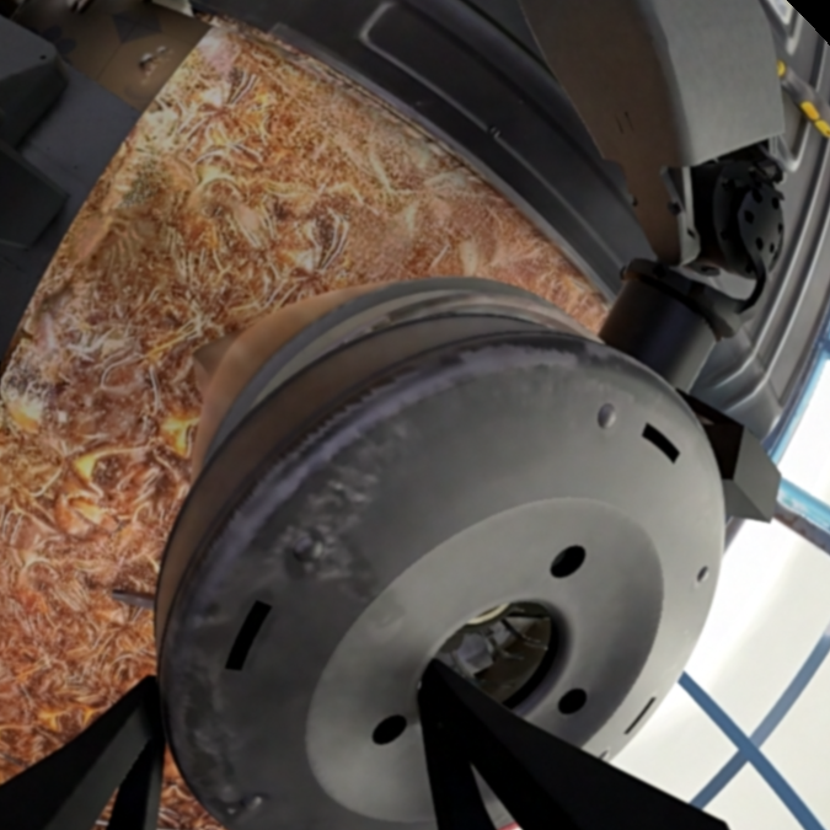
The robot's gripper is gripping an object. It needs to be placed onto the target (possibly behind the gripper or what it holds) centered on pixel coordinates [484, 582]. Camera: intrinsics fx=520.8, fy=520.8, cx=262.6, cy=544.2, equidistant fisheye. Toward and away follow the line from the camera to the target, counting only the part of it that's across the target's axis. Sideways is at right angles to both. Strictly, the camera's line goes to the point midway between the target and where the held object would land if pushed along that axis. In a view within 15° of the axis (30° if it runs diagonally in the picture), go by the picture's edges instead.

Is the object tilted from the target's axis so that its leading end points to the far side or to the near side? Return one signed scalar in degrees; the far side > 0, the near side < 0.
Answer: 1
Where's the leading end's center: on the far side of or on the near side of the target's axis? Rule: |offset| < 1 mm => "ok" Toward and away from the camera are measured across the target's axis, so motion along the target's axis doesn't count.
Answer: far side
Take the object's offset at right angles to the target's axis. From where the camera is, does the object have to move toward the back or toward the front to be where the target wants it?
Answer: front
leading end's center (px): (455, 620)
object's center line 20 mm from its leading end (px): (490, 667)
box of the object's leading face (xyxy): [153, 312, 663, 801]
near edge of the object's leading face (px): (252, 406)
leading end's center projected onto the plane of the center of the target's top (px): (452, 616)
